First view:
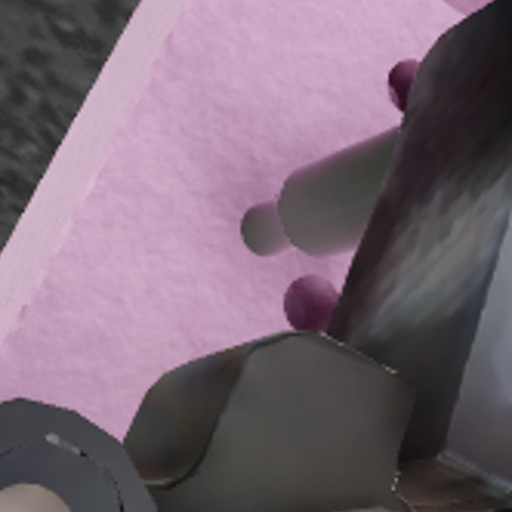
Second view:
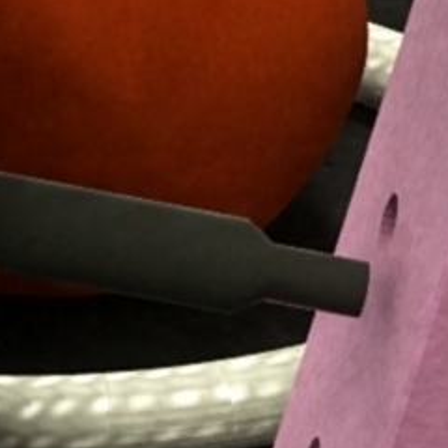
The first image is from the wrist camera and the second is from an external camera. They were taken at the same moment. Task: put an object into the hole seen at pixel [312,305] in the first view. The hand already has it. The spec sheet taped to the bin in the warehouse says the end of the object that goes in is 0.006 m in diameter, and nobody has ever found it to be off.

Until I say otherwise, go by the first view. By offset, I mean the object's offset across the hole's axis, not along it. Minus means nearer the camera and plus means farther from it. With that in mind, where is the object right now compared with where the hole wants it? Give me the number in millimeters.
-4.3 mm
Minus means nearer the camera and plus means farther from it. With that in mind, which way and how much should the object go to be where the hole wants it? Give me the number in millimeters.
+4.3 mm
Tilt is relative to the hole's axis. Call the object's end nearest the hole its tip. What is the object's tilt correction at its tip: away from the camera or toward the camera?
The tip needs 4° away from the camera.
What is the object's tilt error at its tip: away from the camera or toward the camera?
The tip is off by 4° toward the camera.
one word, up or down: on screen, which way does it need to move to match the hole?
down
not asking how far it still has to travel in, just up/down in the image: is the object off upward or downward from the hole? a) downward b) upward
b
